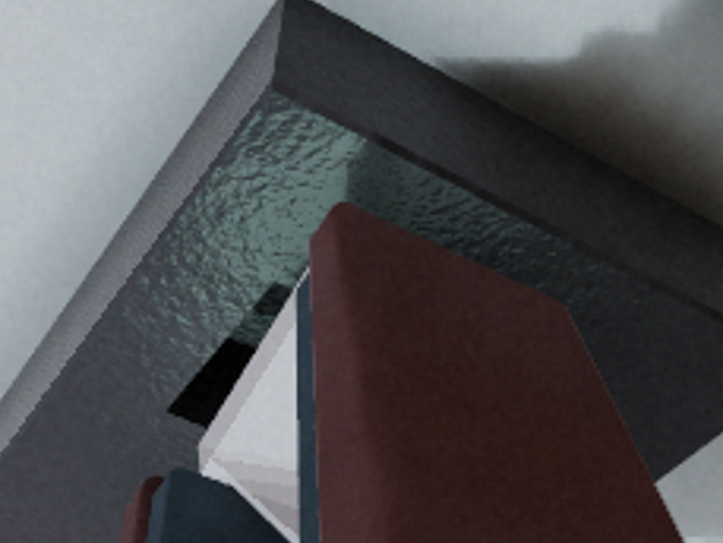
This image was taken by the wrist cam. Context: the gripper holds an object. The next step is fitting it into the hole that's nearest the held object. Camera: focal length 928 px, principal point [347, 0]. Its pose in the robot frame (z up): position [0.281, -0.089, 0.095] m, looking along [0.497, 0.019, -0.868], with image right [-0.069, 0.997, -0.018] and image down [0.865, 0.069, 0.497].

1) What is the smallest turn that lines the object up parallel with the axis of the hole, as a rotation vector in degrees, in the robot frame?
[14, 3, 0]
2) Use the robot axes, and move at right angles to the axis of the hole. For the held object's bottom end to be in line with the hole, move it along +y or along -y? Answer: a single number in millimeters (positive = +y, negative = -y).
-4
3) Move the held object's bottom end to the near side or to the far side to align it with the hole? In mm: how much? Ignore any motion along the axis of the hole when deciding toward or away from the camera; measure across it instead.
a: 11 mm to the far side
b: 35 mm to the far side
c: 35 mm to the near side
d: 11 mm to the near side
a
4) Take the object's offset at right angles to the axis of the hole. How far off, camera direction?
11 mm too close to the camera.
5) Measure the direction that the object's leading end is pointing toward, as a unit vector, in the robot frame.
[0.05, -0.24, -0.97]
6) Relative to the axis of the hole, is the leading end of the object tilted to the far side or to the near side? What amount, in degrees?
Far side, 2°
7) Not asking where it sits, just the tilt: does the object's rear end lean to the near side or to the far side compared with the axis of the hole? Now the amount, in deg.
Near side, 2°
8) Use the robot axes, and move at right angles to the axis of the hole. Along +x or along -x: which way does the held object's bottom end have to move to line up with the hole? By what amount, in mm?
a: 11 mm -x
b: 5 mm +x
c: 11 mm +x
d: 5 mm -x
c
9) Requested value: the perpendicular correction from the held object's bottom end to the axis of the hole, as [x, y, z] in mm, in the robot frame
[11.4, -3.9, 0.0]
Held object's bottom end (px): [368, 380]
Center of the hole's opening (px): [319, 393]
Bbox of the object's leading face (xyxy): [198, 261, 533, 479]
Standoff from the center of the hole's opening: 7 mm
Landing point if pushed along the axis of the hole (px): [368, 315]
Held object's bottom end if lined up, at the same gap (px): [315, 460]
